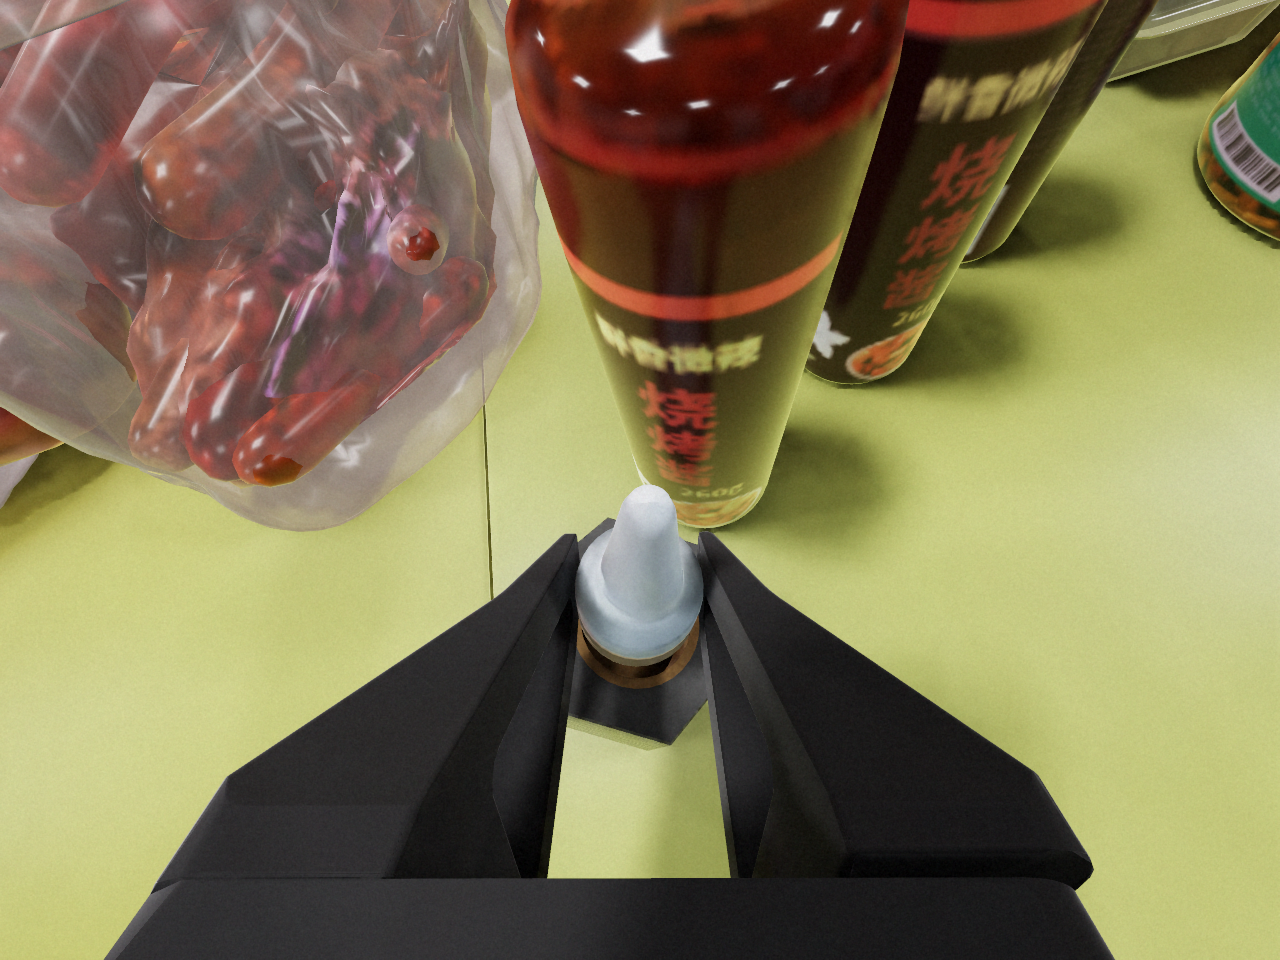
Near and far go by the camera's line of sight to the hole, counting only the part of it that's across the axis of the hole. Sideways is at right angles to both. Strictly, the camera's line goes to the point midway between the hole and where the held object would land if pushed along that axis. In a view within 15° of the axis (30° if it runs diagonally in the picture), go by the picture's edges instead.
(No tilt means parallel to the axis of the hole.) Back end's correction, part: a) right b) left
a
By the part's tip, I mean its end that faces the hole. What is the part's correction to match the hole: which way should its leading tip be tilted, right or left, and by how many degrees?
Left, 5 degrees
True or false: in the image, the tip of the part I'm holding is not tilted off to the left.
True
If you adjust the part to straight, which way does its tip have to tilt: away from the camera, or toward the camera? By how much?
Toward the camera, 6 degrees
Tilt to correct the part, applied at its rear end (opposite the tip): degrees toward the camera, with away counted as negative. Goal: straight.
-6°
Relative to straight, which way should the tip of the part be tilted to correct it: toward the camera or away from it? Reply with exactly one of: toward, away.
toward
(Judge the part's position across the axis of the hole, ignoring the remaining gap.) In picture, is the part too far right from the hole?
No
